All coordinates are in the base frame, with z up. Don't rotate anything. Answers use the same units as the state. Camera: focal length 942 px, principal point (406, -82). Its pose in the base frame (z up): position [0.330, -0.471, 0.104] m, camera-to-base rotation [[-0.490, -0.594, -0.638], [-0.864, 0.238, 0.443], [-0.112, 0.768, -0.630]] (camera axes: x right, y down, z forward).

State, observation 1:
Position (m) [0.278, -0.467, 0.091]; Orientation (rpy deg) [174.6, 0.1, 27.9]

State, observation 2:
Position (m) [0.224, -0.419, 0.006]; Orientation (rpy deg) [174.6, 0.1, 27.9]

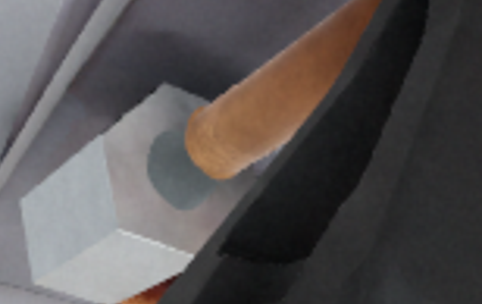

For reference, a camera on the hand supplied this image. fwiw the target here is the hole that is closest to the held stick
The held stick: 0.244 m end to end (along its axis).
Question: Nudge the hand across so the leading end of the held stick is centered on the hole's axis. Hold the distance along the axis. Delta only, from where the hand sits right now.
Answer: [0.005, 0.002, 0.007]
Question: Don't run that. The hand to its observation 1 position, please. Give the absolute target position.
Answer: [0.278, -0.467, 0.091]
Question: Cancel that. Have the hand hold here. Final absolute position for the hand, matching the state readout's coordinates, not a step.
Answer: [0.224, -0.419, 0.006]
